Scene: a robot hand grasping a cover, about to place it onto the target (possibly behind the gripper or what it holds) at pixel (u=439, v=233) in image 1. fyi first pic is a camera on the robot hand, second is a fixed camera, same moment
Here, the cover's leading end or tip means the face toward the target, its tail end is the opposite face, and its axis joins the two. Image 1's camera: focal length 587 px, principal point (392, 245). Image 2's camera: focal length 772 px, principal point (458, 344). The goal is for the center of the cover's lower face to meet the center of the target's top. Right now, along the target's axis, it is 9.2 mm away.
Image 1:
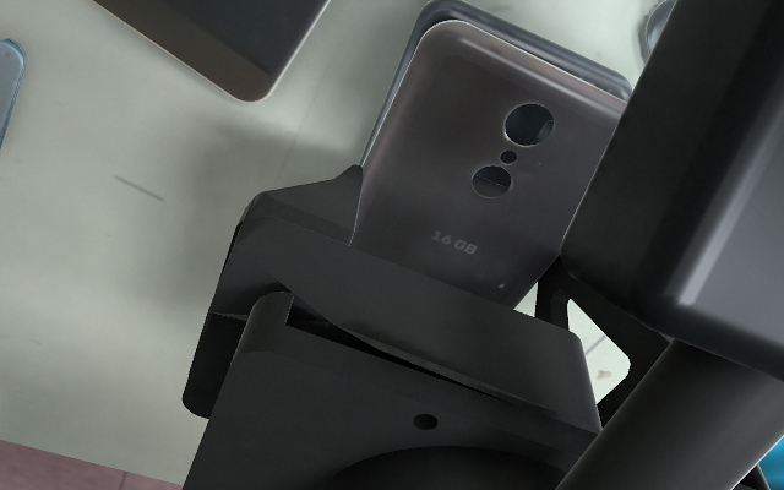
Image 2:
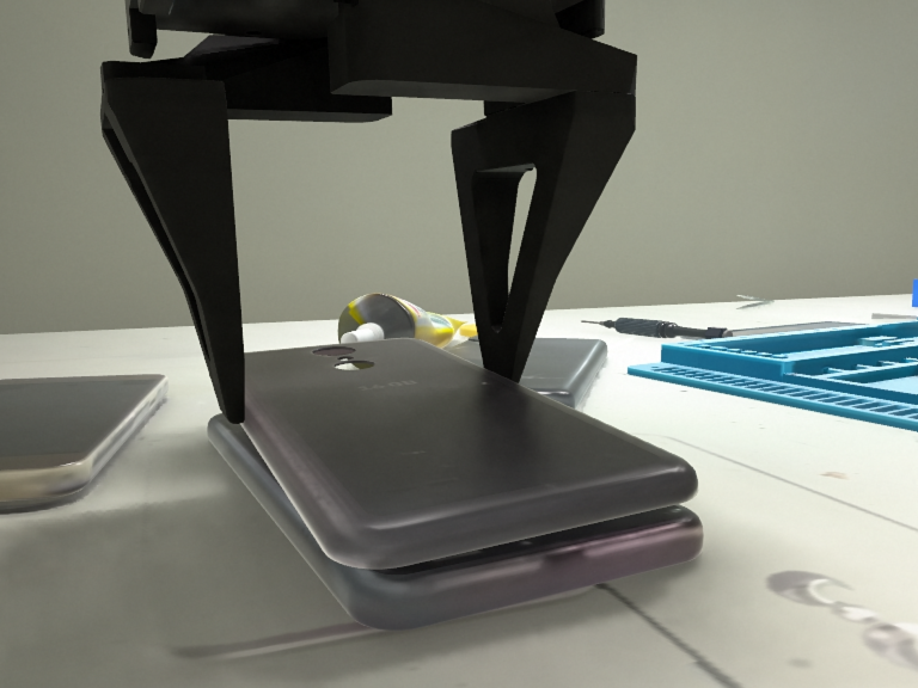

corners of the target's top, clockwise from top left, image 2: (204, 412), (411, 392), (719, 515), (366, 593)
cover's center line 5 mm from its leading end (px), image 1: (437, 259)
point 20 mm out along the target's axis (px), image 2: (396, 371)
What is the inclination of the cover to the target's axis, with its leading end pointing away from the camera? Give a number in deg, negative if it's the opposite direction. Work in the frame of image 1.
-2.8
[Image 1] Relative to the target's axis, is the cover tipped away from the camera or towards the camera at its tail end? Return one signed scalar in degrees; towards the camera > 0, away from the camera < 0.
-2.8
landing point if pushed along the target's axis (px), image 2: (397, 451)
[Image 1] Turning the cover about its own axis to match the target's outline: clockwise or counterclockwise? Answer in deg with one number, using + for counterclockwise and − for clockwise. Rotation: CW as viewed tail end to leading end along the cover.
1.7
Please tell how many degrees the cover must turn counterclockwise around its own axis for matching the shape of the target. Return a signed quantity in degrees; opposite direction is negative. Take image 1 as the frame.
1.7
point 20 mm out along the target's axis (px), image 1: (441, 269)
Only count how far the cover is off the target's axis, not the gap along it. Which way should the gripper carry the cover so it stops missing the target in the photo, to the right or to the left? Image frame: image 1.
It should carry it to the right.
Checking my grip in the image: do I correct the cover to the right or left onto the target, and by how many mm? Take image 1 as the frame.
Right, 0.8 mm
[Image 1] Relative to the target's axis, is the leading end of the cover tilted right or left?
right
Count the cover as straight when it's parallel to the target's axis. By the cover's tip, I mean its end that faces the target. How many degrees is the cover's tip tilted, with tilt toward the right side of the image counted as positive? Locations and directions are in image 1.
3.9°
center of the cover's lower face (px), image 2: (396, 415)
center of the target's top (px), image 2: (397, 451)
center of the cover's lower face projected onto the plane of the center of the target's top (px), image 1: (437, 234)
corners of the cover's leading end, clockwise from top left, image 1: (435, 7), (669, 118), (440, 394), (281, 339)
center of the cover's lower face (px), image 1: (438, 250)
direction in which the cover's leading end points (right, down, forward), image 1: [0.10, -0.64, 0.76]
